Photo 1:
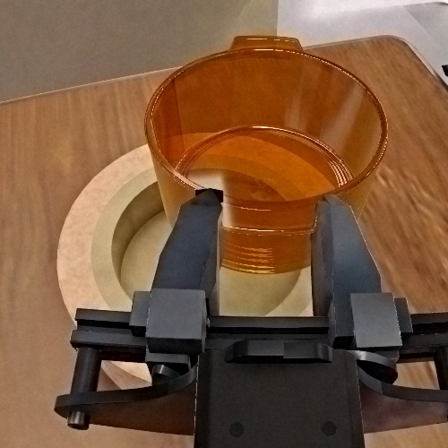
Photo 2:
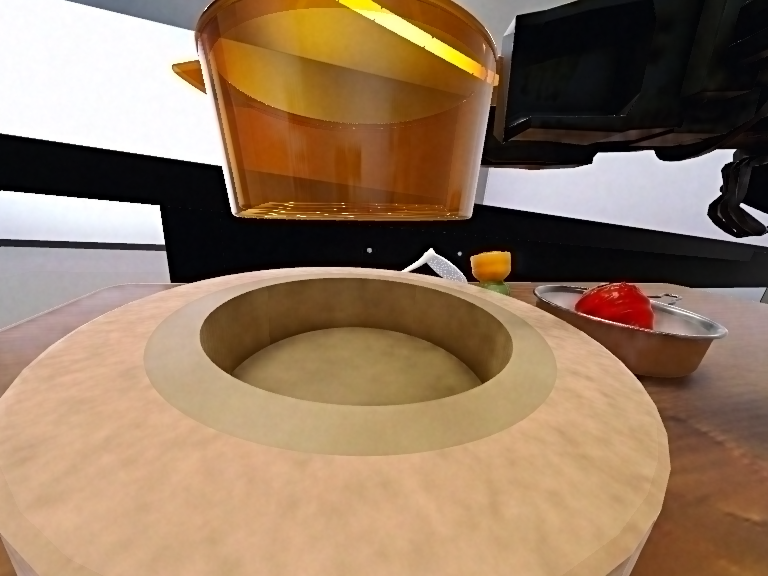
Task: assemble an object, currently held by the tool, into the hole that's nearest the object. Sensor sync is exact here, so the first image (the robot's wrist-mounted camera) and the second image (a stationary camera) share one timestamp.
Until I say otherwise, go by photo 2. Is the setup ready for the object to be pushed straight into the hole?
No. Tilt the object's upper end 4° to the right, pivoting on its lower end. Move the object 4 mm to the right and 23 mm nearer to the camera. Then guide it straight in.
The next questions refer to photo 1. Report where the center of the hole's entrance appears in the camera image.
(207, 242)
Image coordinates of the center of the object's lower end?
(262, 192)
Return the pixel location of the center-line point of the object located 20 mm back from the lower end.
(264, 155)
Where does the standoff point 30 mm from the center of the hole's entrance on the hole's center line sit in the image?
(205, 199)
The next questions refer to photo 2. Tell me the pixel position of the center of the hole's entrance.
(364, 310)
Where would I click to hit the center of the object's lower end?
(357, 216)
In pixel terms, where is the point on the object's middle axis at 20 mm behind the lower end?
(356, 155)
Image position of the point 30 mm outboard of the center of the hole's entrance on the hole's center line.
(370, 208)
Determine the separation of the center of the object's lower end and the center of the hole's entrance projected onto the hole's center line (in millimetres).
27
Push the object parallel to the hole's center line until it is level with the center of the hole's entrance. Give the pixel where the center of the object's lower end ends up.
(353, 289)
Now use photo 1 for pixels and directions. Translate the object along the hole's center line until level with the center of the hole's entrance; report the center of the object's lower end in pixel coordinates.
(259, 230)
